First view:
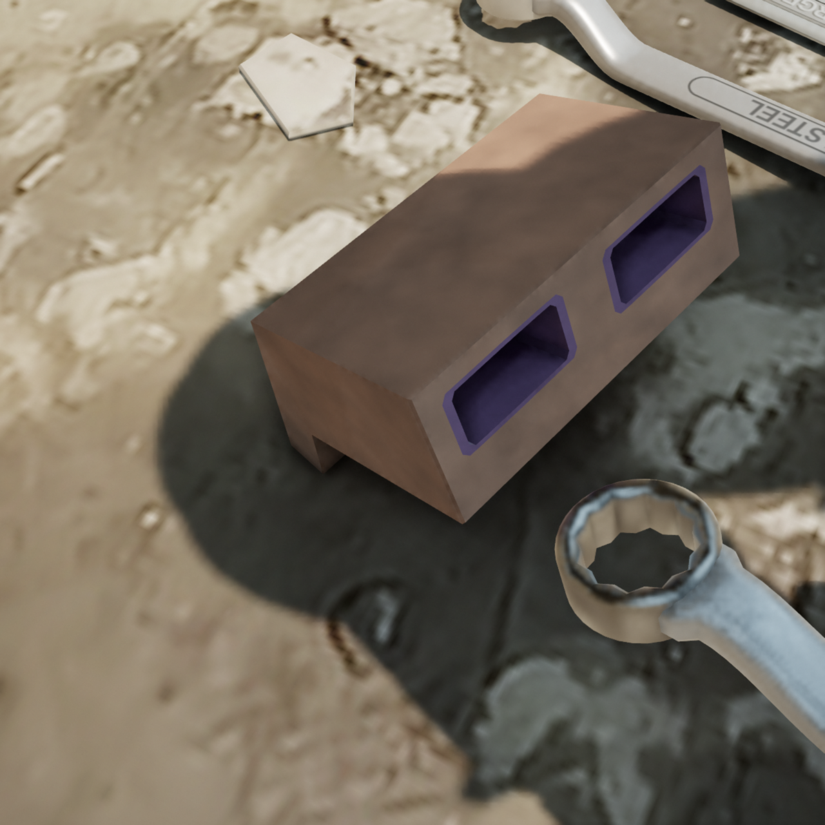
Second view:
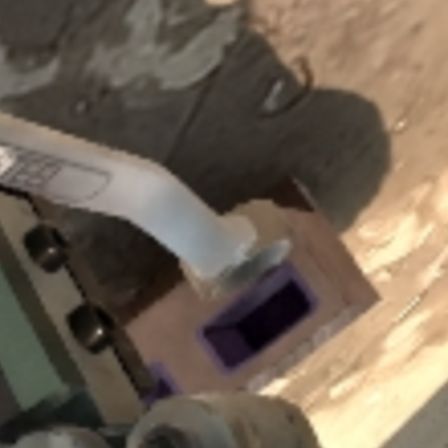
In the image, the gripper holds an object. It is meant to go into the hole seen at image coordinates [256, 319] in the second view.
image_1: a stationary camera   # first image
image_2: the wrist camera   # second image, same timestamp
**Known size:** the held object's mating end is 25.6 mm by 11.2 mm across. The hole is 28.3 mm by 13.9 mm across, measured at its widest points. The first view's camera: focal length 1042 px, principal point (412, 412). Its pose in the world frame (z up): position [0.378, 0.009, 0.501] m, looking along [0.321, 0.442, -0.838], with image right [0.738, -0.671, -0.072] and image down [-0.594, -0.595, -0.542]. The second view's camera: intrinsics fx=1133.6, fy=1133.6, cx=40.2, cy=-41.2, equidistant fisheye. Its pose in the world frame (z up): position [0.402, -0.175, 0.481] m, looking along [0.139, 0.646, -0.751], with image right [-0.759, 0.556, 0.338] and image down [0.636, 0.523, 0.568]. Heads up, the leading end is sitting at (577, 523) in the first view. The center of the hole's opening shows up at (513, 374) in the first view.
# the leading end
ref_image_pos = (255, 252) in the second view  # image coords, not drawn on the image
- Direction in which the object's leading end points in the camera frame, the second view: [0.49, 0.29, 0.82]
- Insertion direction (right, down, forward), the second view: [0.44, 0.25, 0.86]
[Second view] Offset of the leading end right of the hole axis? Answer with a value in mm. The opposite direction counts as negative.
7
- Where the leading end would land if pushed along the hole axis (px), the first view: (468, 465)
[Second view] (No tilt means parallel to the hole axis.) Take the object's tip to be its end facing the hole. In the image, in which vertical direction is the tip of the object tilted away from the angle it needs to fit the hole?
Down
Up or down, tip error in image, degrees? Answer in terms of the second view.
Down 3°
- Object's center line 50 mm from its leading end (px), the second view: (175, 237)
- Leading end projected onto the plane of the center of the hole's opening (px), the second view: (283, 253)
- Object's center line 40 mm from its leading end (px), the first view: (795, 647)
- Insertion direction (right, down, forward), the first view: [-0.64, -0.33, 0.69]
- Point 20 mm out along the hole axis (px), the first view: (596, 410)
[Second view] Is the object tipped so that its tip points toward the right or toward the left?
Its tip points toward the right.
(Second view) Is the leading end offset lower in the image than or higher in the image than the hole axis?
Higher
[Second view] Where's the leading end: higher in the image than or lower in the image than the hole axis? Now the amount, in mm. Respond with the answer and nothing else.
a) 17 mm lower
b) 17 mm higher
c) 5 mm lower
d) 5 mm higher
b
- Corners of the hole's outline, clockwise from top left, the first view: (449, 395), (554, 300), (570, 356), (471, 449)
